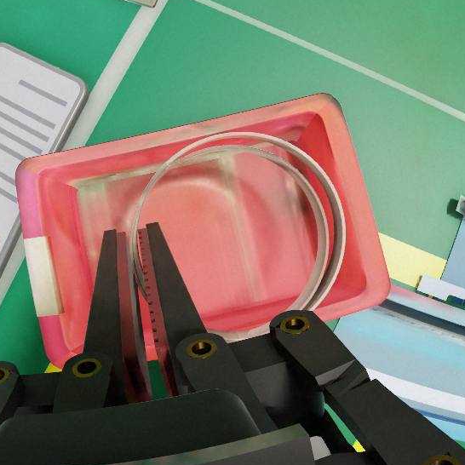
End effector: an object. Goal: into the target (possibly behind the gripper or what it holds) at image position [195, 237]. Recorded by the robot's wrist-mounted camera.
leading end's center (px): (231, 241)
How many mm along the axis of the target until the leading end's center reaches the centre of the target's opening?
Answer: Unclear from nearly end-on: probably 0 to 19 mm. A side view would help.
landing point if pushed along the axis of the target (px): (230, 240)
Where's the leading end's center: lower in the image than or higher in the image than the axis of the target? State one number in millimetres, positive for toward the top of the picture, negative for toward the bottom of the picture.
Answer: -1.4
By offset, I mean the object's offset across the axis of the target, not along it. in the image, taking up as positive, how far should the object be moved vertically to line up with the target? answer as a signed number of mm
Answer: +1.4 mm
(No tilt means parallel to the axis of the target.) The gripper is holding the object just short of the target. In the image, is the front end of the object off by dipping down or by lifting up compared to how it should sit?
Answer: up
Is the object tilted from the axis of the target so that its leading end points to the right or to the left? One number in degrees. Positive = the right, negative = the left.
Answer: -9.2
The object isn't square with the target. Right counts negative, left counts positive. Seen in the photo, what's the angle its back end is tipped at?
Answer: -9.2°
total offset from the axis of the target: 14.8 mm
